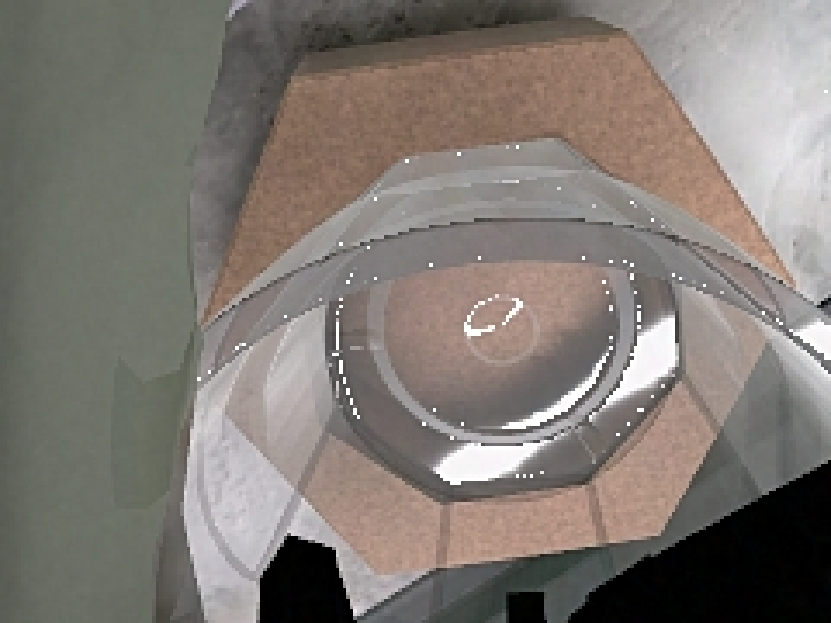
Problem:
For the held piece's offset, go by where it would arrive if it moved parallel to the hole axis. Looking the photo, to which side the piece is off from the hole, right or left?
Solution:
Right
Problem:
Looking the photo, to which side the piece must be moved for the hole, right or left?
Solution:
Left
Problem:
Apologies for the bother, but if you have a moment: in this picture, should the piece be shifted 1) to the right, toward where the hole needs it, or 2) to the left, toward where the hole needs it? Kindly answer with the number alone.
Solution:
2
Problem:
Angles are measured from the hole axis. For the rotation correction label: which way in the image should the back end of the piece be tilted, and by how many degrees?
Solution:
Right, 4.3°
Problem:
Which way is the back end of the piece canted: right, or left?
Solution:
It's canted left.
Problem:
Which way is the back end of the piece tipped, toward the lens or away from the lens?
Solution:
Toward the lens
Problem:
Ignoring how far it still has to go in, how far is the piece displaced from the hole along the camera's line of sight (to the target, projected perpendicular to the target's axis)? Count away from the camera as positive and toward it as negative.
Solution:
-4 mm
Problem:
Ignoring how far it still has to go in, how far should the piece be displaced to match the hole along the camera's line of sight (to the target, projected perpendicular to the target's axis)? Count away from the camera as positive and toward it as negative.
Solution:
+4 mm
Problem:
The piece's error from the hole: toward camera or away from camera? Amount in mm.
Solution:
Toward camera, 4 mm.
